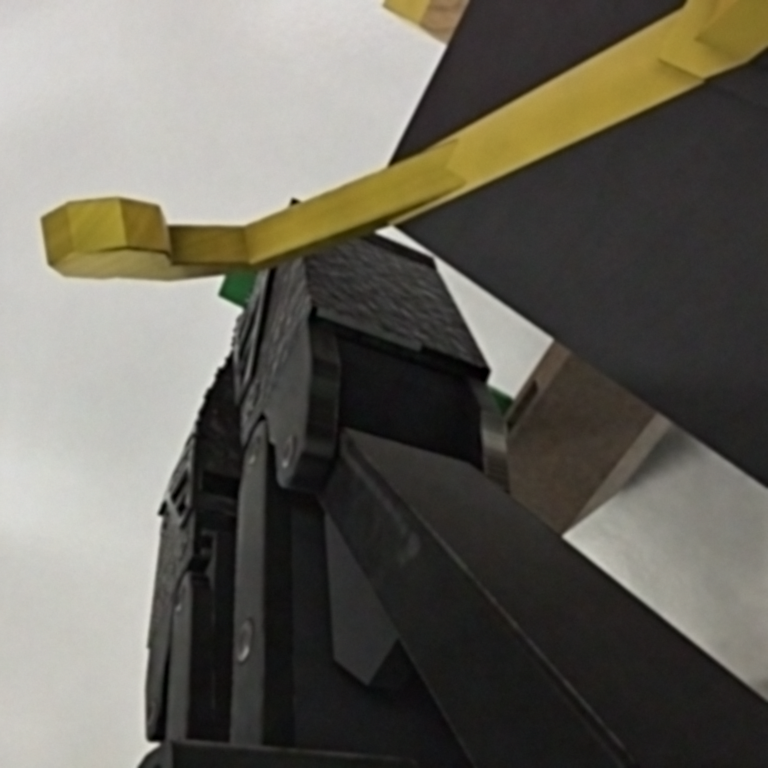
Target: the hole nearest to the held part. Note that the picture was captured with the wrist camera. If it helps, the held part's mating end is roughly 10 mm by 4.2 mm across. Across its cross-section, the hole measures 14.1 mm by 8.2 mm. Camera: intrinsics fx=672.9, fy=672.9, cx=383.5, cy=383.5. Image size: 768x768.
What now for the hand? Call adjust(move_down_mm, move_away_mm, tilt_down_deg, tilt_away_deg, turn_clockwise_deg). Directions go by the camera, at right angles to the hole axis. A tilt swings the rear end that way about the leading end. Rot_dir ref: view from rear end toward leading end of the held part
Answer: adjust(-3.8, -5.1, -1, 1, -5)

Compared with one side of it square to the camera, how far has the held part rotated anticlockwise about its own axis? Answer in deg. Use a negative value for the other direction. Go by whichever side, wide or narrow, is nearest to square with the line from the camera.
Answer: -24

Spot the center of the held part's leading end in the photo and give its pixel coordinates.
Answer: (503, 414)

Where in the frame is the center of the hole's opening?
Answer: (521, 406)

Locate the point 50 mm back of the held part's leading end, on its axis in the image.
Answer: (326, 323)

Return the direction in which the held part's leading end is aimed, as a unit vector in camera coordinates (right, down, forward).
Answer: [0.89, 0.45, 0.09]

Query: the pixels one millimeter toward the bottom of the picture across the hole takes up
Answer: 4.1

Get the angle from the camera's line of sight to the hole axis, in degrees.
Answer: 74°

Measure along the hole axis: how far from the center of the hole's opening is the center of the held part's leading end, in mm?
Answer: 2 mm

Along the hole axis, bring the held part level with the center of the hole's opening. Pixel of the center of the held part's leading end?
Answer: (509, 417)
